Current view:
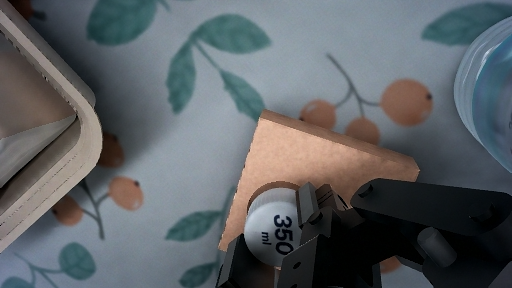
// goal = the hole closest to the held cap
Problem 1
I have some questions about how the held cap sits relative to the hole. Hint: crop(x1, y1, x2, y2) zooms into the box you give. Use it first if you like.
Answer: crop(220, 120, 360, 260)
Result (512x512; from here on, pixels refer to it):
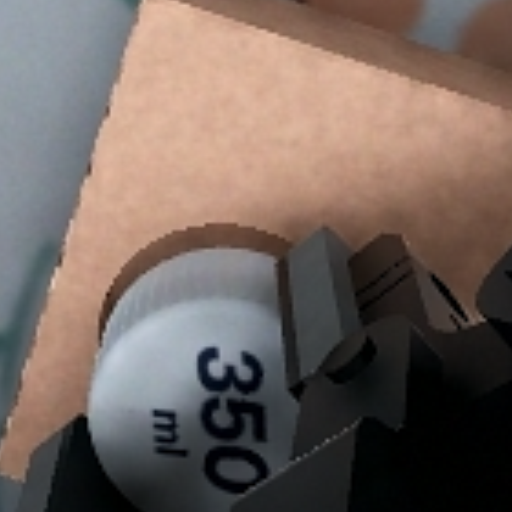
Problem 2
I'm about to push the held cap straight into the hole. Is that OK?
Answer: Not yet. Move the held cap 4.2 mm to the far side. Then slide it straight in.
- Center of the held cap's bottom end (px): (227, 364)
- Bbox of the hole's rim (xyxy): [97, 223, 355, 457]
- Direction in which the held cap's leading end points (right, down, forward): [0.10, -0.30, 0.95]
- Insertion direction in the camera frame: [0.13, -0.31, 0.94]
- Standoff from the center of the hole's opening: 13.6 mm
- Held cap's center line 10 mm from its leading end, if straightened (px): (220, 405)
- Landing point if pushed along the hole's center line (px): (235, 314)
